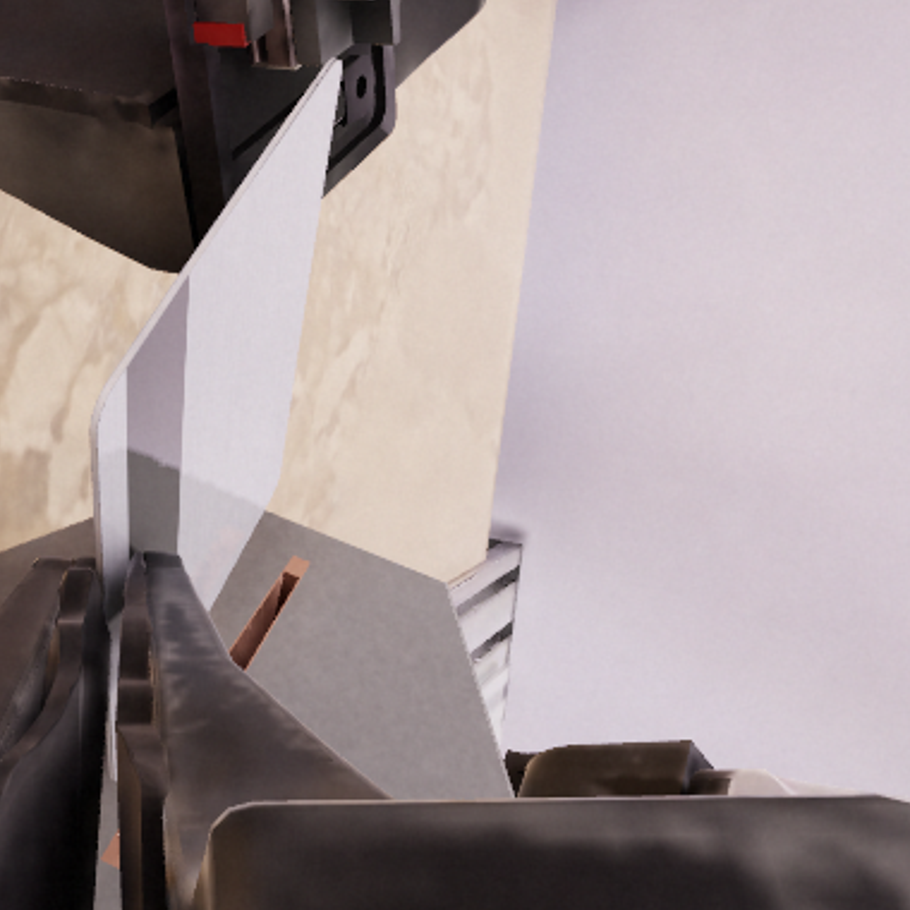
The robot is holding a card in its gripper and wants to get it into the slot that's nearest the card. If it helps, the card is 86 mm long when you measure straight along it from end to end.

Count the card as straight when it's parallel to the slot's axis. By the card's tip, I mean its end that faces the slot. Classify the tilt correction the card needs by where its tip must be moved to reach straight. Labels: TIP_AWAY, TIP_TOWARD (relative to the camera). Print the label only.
TIP_TOWARD

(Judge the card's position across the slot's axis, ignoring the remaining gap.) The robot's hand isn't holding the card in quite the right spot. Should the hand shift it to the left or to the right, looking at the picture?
It should shift it to the right.

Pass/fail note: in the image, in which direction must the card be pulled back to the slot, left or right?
Right

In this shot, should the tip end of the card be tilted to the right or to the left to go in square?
It should be tilted to the left.

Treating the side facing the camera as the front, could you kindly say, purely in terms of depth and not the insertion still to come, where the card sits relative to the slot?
Behind it

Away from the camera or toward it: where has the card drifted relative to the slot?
Away from it
